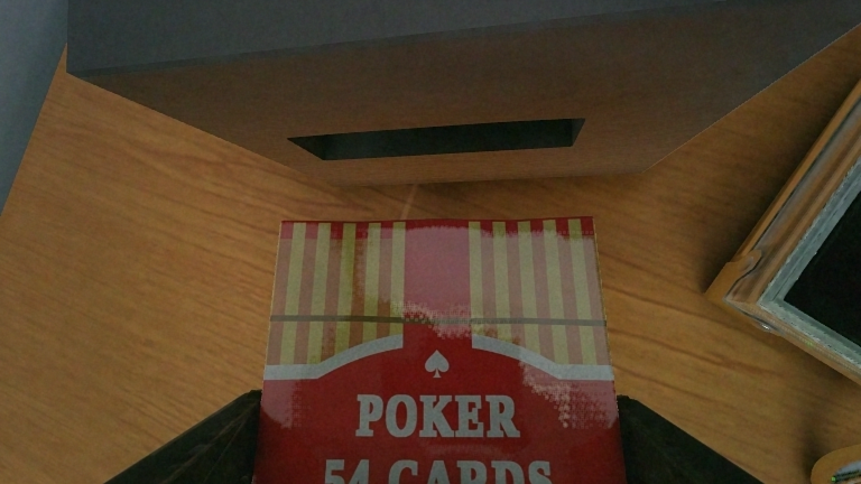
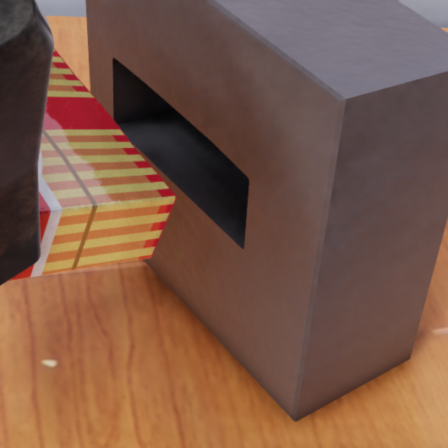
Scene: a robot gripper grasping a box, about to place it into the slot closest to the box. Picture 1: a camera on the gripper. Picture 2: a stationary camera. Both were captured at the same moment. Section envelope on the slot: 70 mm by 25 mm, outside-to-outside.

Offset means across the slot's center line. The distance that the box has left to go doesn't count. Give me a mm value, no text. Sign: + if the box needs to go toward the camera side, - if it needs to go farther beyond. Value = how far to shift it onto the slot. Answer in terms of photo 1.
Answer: -9.2
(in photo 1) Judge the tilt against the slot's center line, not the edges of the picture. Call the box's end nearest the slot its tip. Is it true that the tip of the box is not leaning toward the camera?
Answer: Yes
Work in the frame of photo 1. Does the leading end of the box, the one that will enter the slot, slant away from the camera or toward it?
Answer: away
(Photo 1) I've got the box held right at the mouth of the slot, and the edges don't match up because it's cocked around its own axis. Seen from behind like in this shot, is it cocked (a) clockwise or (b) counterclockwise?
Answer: a
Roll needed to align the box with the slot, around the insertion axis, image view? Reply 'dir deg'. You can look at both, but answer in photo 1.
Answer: ccw 9
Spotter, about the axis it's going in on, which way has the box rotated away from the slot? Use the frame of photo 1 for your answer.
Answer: Clockwise
